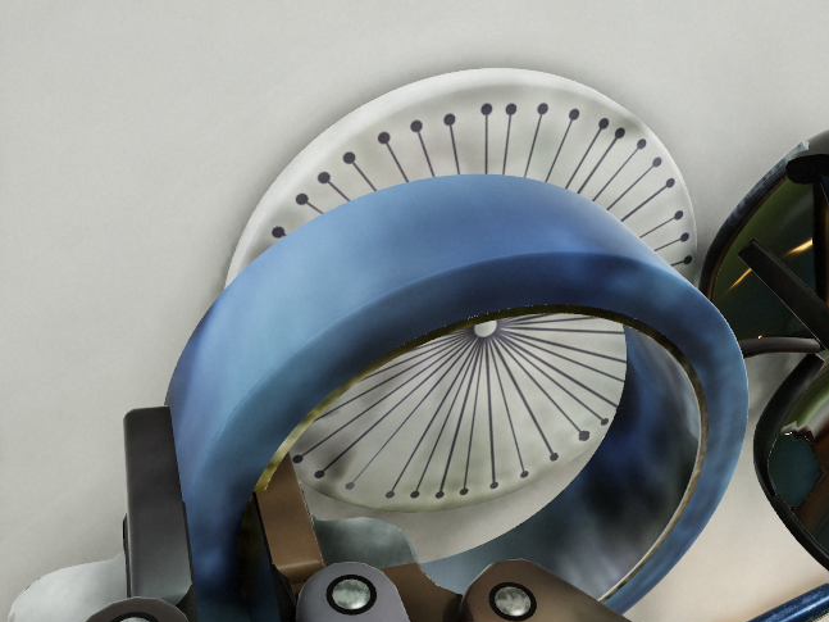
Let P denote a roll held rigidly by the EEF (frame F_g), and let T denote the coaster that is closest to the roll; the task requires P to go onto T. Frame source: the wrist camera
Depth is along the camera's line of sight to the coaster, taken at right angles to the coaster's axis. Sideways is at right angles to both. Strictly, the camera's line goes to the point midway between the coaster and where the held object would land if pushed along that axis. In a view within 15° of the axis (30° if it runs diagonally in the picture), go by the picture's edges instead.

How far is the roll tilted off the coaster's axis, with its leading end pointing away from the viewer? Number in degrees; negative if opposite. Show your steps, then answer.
Leading end at (443,419)
20 mm back along its center line: (483,495)
If it were straight, that would be at (482,494)
The difference has a component of 1.8 px away from the viewer
At about 4.13 px/mm, that's 1.8 / 4.13 = 0.4 mm
Its rear end leans asin(0.4 / 20) = 1° that way, so its leading end points toward the viewer
So: -1

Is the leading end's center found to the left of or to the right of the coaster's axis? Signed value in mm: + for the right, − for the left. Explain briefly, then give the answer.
Leading end at (443,419), coaster at (484,327)
Gap along the axis ≈ 23.2 mm
Pushed straight on, it lands at (406,349)
Its miss has a component of 78.0 px to the left
Scale that way ≈ 4.9 px/mm
Offset = 78.0 / 4.9 = 15.9 mm
So: -15.9

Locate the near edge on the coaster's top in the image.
(367,118)

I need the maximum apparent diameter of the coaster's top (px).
508 px

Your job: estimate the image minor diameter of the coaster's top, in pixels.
398 px

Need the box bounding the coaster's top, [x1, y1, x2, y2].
[225, 78, 699, 514]

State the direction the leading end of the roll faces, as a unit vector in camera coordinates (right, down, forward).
[-0.37, -0.54, 0.76]
